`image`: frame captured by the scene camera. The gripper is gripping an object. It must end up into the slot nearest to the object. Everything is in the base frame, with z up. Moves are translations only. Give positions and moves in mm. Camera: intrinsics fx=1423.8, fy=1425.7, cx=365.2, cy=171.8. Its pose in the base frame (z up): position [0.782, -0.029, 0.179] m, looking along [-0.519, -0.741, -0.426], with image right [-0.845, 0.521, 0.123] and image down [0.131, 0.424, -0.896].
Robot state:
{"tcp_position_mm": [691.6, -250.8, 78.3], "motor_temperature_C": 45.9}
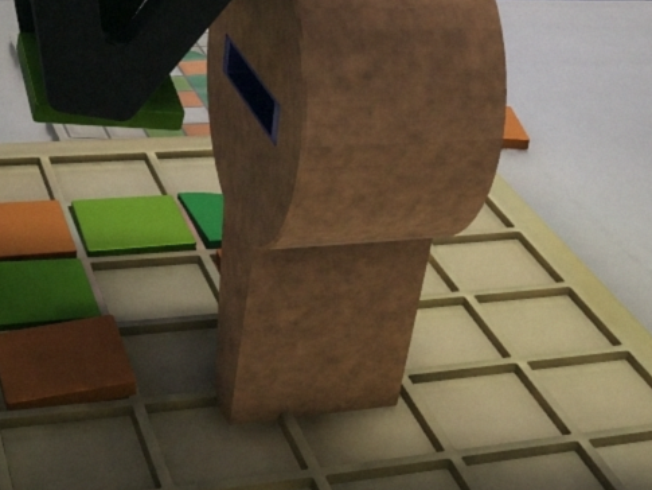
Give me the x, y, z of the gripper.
[691.6, -250.8, 78.3]
